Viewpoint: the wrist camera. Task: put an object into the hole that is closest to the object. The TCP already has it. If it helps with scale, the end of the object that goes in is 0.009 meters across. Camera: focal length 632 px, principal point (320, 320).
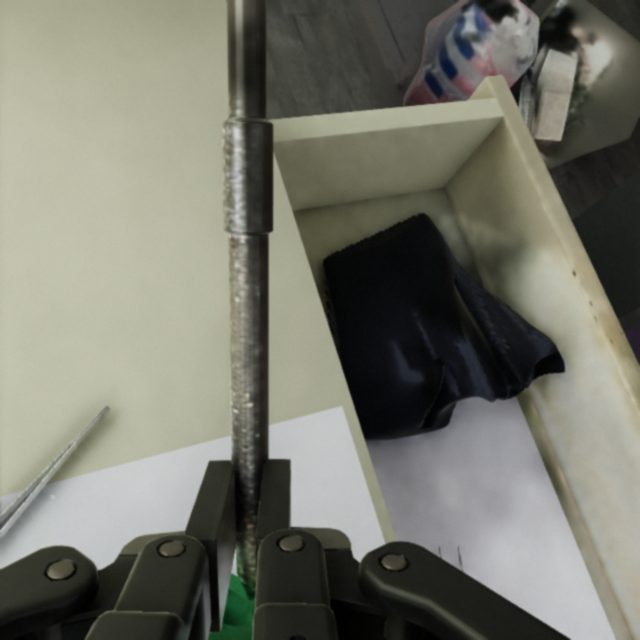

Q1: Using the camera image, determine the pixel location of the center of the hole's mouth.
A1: (226, 605)

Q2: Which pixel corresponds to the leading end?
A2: (251, 599)

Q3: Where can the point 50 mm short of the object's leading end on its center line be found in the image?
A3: (249, 421)

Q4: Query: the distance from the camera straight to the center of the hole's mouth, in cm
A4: 17.8 cm

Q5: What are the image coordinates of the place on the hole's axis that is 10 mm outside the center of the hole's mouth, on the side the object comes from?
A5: (243, 572)

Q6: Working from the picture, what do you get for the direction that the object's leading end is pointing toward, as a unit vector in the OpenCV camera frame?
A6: [-0.02, 0.97, 0.22]

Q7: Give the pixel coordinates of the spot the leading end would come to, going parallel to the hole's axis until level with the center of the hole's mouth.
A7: (249, 602)

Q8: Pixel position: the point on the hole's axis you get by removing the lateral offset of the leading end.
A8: (227, 601)

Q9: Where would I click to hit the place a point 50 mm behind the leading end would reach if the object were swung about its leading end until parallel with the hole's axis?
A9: (337, 435)

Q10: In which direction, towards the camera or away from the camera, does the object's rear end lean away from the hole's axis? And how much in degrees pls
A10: Towards, 10°

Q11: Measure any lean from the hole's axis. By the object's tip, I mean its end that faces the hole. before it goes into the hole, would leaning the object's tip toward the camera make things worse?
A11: no

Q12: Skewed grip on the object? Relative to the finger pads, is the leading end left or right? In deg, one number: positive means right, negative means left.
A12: 0

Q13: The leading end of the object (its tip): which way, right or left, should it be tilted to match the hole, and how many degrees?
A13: Left, 24°

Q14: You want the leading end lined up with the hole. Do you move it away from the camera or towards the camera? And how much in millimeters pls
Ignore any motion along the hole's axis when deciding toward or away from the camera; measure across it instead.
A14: Towards, 6.2 mm

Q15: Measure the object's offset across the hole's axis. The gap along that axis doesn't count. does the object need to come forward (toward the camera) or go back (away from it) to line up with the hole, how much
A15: forward, 6.2 mm

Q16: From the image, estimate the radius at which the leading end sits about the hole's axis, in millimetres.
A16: 8.0 mm
